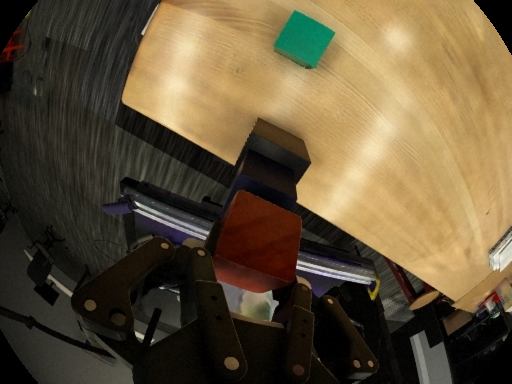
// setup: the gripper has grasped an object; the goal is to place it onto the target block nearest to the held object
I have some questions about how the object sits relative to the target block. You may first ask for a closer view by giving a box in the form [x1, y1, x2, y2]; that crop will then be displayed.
[200, 120, 380, 300]
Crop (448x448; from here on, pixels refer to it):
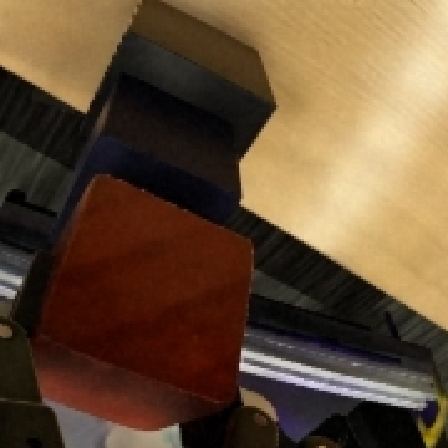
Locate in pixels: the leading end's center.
(144, 247)
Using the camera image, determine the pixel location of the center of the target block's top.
(139, 222)
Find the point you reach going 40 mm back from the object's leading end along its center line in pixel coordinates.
(112, 365)
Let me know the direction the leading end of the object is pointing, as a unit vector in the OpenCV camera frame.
[0.22, -0.73, 0.65]
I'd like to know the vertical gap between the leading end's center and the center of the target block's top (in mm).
10.6 mm
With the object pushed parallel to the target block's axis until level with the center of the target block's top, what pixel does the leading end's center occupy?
(147, 225)
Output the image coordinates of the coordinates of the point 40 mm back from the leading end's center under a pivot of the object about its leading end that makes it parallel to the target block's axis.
(130, 350)
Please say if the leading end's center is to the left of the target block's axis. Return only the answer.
No
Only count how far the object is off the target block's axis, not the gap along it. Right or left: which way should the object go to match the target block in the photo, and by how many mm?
Left, 2.7 mm
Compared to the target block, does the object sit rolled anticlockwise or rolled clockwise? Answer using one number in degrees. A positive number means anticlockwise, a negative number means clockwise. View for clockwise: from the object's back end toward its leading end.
0
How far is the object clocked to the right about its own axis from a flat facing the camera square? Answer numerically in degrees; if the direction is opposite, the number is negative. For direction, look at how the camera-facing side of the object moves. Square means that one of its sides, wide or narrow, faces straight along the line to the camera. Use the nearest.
16
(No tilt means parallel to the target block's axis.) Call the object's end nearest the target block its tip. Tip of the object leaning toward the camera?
Yes
